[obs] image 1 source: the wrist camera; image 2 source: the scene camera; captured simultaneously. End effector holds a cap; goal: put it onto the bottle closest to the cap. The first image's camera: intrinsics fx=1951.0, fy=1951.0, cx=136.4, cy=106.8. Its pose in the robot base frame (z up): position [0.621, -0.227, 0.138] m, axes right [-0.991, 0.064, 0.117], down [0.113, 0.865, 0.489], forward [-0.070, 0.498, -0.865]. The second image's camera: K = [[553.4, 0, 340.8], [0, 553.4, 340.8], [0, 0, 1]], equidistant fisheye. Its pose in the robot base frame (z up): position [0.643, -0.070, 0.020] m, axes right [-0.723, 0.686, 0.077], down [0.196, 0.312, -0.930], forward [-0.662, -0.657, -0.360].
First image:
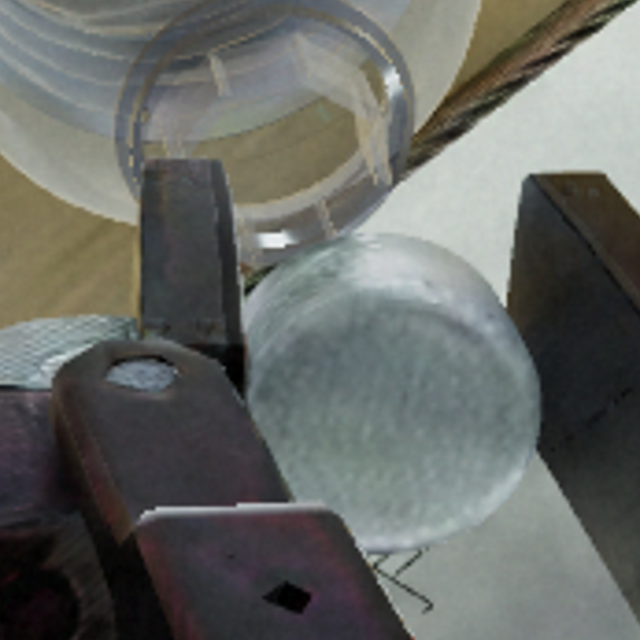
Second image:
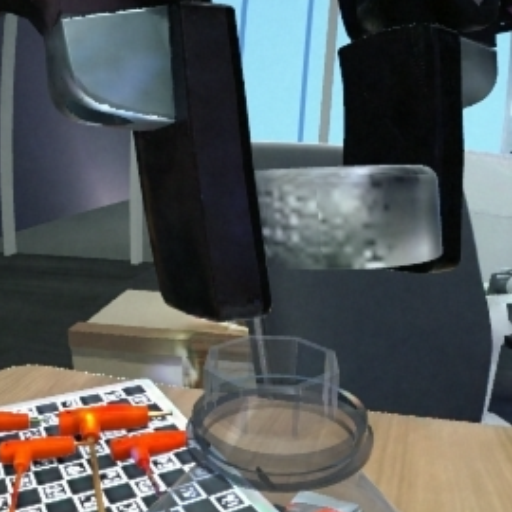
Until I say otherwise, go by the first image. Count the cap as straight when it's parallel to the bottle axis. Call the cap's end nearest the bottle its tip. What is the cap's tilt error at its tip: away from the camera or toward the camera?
The tip is off by 7° away from the camera.
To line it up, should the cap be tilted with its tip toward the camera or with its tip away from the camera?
Tilt it 7° with its tip toward the camera.
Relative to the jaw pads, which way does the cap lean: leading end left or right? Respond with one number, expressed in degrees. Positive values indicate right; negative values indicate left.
-1
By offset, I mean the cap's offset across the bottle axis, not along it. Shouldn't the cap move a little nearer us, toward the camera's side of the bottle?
Yes
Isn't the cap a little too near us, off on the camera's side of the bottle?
No
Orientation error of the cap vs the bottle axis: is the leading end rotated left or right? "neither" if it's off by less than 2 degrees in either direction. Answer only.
neither
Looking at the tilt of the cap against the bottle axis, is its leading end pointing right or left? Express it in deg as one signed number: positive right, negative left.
1
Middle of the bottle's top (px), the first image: (281, 173)
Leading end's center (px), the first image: (369, 366)
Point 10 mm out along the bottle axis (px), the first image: (301, 232)
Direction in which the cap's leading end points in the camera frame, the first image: [-0.07, -0.39, 0.92]
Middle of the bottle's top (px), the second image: (271, 359)
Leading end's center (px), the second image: (343, 251)
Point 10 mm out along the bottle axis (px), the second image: (273, 296)
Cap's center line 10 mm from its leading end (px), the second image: (341, 177)
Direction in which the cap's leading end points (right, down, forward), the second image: [0.03, 0.95, 0.31]
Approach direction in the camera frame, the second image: [-0.08, 0.93, 0.36]
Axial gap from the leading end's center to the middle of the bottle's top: 18 mm
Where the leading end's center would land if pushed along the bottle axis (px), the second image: (333, 374)
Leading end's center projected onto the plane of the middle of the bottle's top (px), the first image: (327, 251)
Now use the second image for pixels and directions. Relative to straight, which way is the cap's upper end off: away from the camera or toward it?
Its upper end is off away from the camera.
